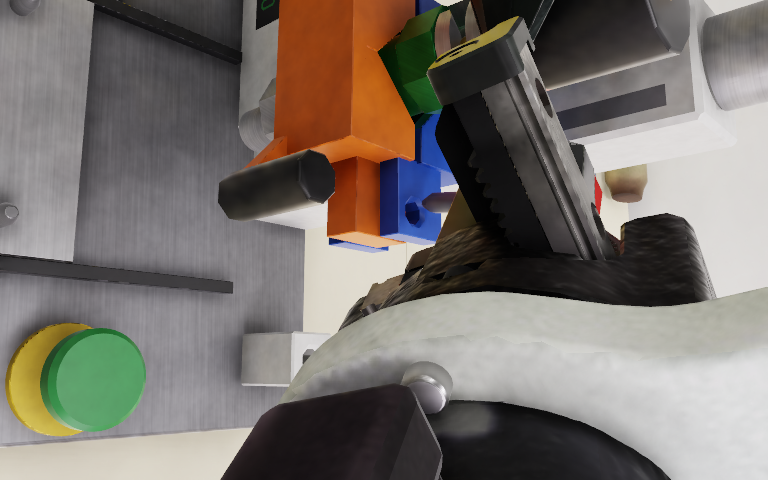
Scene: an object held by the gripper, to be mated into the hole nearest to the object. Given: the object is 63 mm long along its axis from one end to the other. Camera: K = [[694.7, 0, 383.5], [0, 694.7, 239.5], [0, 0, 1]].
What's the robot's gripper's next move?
Tilt the object's rear end 6 degrees toward the top of the picture and 16 degrees away from the viewer, pivoting on its leading end. Shift the object 2 mm toward the bottom of the picture and 3 mm toward the viewer. Then slide it straight in.
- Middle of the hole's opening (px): x=415, y=212
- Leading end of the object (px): x=424, y=203
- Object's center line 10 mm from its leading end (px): x=444, y=202
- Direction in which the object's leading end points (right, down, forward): [-0.56, -0.03, 0.83]
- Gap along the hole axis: 2 mm
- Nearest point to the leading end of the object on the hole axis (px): x=420, y=210
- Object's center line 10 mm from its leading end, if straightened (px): x=450, y=198
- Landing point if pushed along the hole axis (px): x=418, y=204
